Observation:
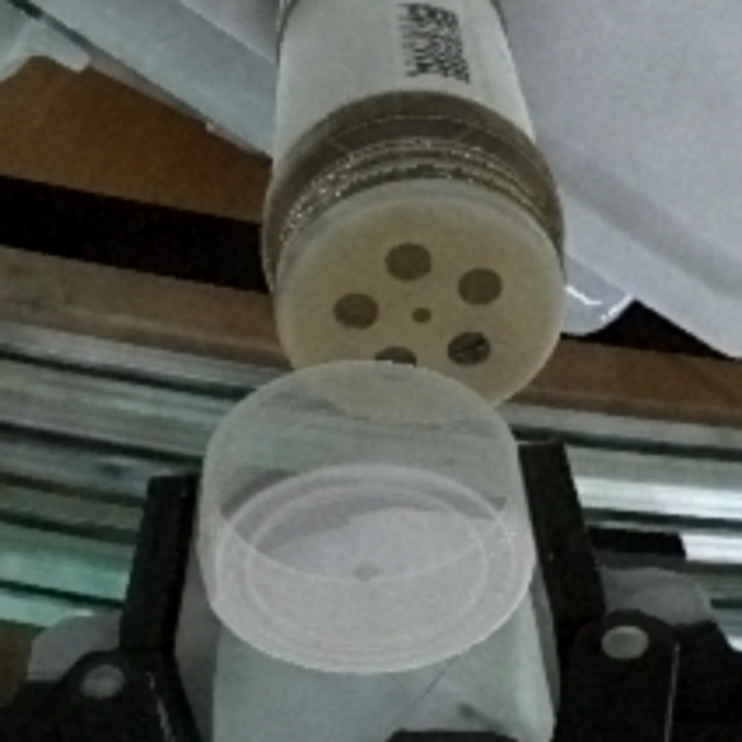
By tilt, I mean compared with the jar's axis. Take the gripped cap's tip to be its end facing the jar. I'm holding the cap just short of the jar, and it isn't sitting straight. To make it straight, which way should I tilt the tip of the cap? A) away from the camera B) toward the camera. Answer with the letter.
A
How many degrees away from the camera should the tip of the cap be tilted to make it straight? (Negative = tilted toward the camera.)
2°
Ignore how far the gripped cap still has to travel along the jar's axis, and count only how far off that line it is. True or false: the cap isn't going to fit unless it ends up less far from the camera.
True
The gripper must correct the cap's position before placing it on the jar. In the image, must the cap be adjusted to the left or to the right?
To the right
